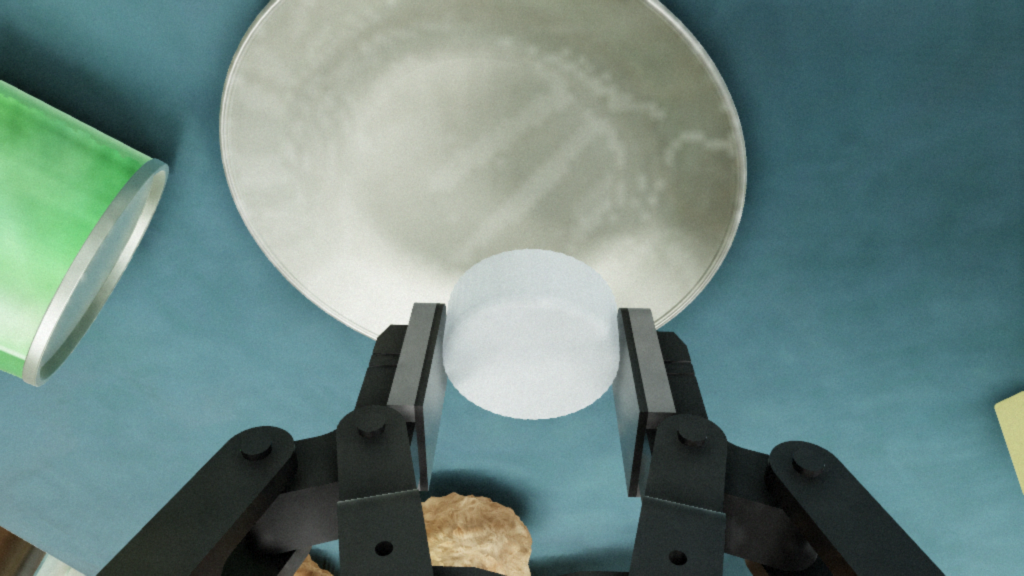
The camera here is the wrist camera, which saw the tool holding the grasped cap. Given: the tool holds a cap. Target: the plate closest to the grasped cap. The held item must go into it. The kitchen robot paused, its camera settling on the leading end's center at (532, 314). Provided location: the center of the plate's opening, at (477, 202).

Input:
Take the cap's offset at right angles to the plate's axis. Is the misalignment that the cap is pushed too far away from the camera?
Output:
Yes
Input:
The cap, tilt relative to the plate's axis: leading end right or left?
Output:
left
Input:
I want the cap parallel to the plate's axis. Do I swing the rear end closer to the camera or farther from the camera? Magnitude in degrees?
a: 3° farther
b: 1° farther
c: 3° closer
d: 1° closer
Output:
a
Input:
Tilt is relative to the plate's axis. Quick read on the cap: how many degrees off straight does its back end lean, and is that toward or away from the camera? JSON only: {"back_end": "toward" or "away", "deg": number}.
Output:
{"back_end": "toward", "deg": 3}
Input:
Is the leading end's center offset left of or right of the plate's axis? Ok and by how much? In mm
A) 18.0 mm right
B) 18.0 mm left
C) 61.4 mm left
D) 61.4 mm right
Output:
A
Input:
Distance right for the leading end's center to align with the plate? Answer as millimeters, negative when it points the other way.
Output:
-18.0
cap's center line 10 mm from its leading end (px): (531, 344)
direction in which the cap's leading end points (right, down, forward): [0.04, -0.66, 0.75]
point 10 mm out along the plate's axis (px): (471, 227)
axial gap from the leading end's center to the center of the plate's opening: 29.8 mm
